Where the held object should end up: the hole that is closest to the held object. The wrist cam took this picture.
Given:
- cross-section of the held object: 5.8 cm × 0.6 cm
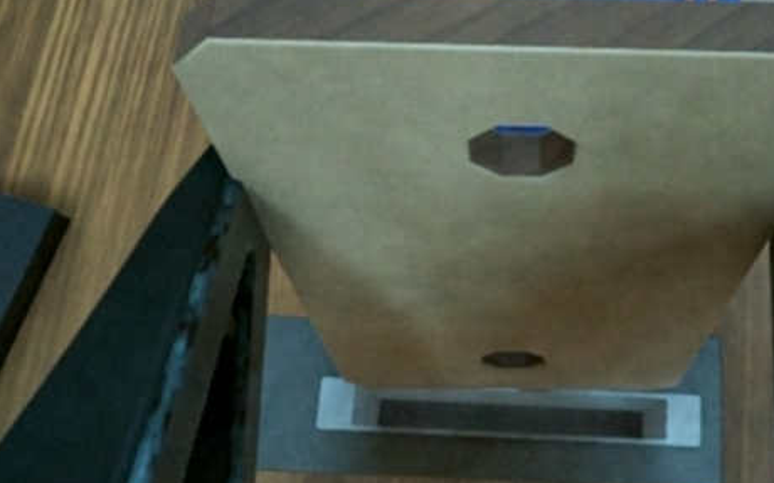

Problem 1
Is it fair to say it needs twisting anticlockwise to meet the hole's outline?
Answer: No
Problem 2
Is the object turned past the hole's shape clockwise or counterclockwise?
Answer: counterclockwise
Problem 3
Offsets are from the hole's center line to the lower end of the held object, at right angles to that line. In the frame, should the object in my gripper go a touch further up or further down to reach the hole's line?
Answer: down
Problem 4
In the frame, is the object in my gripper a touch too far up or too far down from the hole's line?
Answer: up
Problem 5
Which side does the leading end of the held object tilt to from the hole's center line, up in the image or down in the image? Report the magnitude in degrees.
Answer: down, 10°
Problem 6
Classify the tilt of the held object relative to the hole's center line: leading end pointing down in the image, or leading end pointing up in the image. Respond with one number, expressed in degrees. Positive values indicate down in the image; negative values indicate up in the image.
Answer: 10
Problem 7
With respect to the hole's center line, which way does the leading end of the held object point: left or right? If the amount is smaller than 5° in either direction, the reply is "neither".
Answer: neither
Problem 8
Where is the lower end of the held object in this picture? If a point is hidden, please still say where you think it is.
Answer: [512, 373]
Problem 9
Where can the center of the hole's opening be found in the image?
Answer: [510, 411]
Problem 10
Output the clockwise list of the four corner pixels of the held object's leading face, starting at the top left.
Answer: [364, 355], [658, 358], [660, 391], [361, 388]
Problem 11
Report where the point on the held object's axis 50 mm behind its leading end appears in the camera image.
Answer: [516, 266]
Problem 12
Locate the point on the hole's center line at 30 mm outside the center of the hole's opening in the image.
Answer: [510, 398]
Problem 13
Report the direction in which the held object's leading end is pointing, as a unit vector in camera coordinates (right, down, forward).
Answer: [-0.05, 0.46, 0.88]
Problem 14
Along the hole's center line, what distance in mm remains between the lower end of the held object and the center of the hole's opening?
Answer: Hard to tell from nearly end-on: about 4 to 23 mm. A side view would settle it.
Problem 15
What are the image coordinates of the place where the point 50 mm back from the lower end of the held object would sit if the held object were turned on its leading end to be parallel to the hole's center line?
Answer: [512, 329]
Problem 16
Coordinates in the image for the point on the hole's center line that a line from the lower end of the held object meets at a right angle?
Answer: [510, 406]
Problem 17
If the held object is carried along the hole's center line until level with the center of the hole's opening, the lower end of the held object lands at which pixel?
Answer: [512, 380]
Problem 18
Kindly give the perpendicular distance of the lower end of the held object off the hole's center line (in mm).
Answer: 5.8 mm
